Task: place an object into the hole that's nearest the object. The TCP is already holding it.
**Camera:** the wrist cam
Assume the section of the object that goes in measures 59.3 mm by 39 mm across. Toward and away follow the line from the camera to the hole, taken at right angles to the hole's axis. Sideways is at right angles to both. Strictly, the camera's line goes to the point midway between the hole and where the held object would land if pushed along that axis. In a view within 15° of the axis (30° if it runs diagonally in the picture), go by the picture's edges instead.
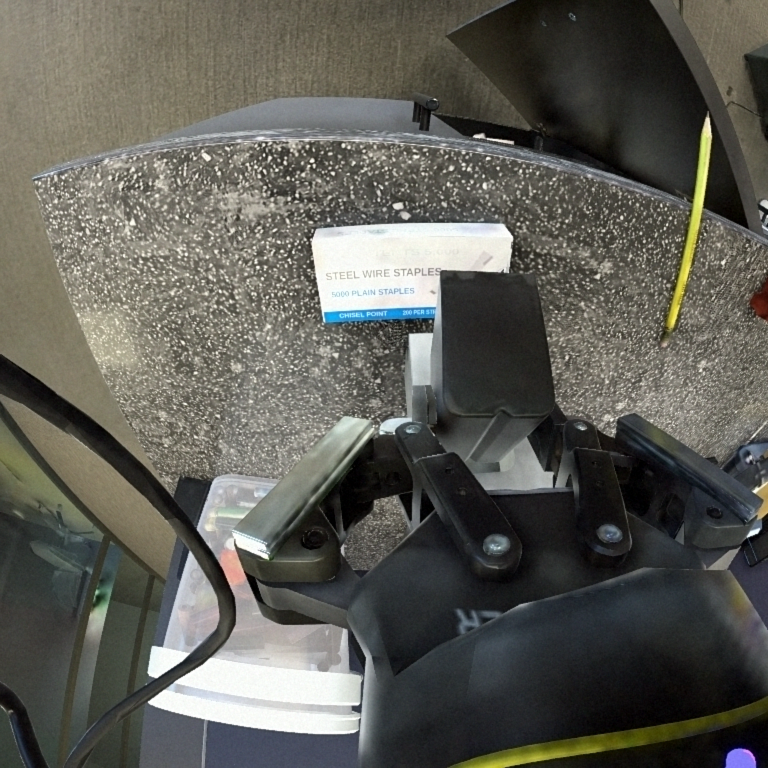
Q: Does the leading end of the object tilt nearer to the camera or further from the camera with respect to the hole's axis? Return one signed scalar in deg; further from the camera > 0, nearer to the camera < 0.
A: 8
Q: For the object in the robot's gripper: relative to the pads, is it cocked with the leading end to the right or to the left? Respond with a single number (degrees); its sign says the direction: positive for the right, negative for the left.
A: 0
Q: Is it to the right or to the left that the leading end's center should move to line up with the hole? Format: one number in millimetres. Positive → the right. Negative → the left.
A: 4.2
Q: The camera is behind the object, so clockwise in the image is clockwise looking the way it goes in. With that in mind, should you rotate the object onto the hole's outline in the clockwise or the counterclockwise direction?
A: Rotate it in the counterclockwise direction.
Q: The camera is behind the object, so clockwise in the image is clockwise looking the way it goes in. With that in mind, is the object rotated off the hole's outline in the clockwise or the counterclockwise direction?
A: It's rotated off in the clockwise direction.
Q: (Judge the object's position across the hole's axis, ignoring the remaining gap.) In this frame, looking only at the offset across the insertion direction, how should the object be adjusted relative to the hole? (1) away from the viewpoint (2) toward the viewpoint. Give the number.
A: 2
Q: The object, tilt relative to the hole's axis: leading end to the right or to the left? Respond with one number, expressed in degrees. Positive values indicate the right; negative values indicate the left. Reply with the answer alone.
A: -3
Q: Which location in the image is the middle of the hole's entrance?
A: (472, 419)
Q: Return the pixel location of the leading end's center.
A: (468, 406)
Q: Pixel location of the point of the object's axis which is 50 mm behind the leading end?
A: (486, 363)
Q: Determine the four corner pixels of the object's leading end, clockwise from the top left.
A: (430, 354), (500, 356), (507, 463), (429, 463)
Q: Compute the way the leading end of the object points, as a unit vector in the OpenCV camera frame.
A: [0.05, 0.39, 0.92]
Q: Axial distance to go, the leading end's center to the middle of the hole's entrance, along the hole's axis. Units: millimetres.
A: 7.5 mm
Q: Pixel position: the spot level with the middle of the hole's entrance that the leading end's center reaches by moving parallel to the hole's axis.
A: (465, 413)
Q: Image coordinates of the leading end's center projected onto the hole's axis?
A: (474, 412)
